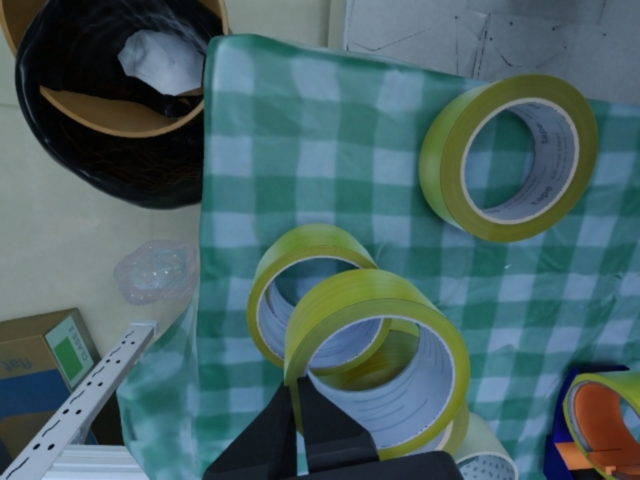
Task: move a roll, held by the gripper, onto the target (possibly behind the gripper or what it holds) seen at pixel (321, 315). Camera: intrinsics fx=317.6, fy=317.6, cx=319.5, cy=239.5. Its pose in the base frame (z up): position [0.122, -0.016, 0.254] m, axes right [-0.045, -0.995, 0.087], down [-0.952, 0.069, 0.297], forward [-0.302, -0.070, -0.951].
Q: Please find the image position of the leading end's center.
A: [360, 339]

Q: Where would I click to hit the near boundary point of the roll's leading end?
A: [343, 271]

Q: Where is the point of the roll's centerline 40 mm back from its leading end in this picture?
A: [379, 384]

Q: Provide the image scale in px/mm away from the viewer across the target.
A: 1.4

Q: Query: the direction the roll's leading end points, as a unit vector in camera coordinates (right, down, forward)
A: [-0.10, -0.25, 0.96]

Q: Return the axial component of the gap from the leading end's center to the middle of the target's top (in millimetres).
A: 7.6 mm

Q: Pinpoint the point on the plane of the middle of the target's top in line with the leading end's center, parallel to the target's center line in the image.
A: [358, 332]

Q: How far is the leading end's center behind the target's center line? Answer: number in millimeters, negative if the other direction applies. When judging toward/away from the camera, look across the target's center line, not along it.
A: 18.5

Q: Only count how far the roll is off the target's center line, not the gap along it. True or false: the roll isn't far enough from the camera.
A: False

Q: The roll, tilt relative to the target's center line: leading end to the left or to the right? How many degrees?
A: Left, 1°

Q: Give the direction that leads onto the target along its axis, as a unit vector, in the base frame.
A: [0.00, 0.00, -1.00]

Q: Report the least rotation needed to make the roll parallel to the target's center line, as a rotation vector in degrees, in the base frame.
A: [-1, -3, 0]

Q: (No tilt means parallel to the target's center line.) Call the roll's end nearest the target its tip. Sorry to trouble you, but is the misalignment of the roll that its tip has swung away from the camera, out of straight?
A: Yes

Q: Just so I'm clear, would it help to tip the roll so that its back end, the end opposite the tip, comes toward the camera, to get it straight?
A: No

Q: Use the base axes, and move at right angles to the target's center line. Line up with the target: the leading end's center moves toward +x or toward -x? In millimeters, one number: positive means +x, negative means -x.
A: 14.2

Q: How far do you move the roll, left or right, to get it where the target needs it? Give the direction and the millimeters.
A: 19.5 mm left

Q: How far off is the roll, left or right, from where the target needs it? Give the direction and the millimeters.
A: 19.5 mm right

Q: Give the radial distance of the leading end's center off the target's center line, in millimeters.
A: 26.9 mm
